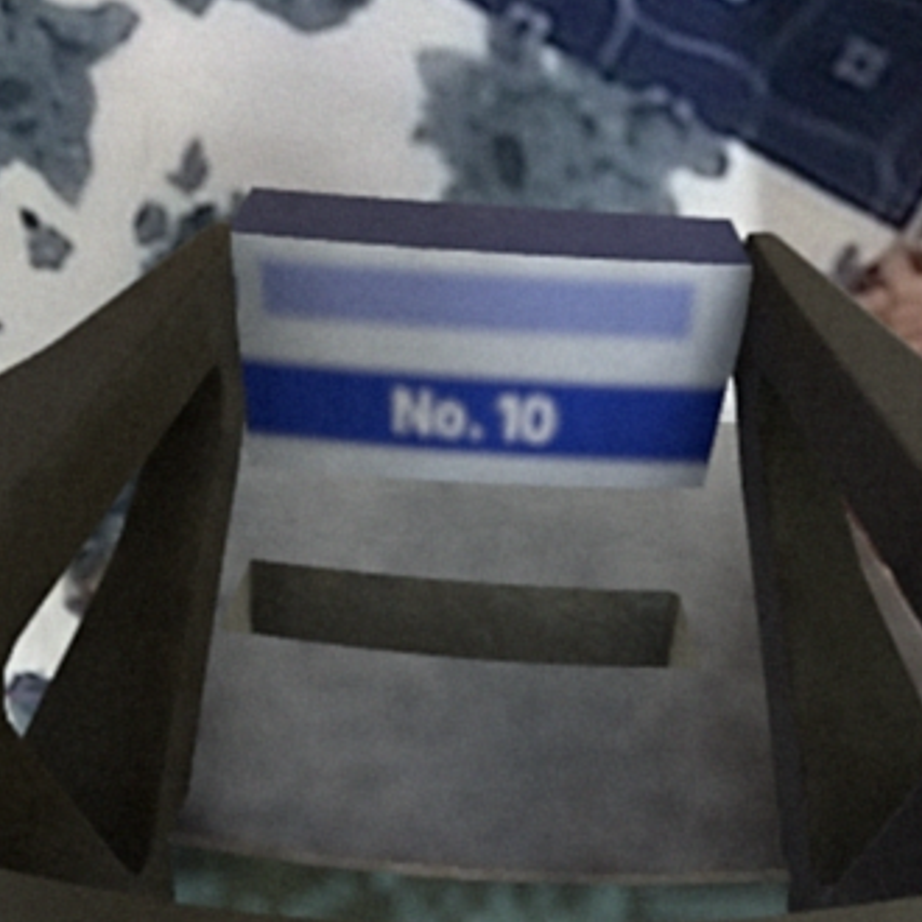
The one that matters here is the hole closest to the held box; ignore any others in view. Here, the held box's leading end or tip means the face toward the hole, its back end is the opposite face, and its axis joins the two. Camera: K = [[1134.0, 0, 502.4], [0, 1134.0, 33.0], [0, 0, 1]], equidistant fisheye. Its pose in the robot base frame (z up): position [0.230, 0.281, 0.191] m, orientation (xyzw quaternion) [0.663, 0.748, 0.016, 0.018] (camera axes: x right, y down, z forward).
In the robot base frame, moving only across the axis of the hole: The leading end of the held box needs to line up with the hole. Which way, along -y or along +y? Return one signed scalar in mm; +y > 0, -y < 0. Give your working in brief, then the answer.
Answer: Move right ≈ -0.3 mm, along [-0.04, 1.00, 0.01]
Move to the far side ≈ 2.7 mm, along [0.00, 0.01, -1.00]
y: -0.3 × 1.0 + 2.7 × 0.01 = -0.3 mm
=> -0.3
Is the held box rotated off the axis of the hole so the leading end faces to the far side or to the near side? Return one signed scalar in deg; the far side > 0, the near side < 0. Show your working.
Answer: If it were straight, the held box would be seen about 66° from end-on
It's seen about 55° from end-on
Its back end leans 66 - 55 = 11° to the near side, so its leading end points to the far side
=> 11
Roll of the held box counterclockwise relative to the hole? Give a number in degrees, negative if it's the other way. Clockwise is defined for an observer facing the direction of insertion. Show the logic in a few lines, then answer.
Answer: Across its leading end, its midline runs from [259, 435] to [695, 458]
Matched to the hole, that would run from [260, 432] to [696, 461]
So it's rolled about 1° counterclockwise
=> 1
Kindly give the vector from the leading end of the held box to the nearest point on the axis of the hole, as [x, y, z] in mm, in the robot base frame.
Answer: [0.0, -0.3, -2.7]
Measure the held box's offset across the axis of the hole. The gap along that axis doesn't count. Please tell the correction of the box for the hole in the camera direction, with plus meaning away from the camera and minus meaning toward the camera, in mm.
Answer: +2.7 mm
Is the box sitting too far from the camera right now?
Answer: No
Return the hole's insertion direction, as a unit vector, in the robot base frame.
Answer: [1.00, 0.04, 0.00]
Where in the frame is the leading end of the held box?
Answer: [478, 451]
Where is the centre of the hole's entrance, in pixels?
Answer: [462, 617]
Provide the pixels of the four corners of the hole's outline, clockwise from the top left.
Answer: [250, 557], [679, 590], [701, 668], [218, 631]
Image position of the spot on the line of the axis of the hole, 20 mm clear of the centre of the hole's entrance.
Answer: [474, 473]
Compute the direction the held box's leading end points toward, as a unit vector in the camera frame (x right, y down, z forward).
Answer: [-0.07, 0.97, 0.24]
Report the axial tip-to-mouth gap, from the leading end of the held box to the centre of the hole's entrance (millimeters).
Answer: 23.9 mm
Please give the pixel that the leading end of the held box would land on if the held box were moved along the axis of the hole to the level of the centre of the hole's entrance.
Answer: [463, 629]
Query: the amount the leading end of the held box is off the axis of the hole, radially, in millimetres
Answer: 2.7 mm
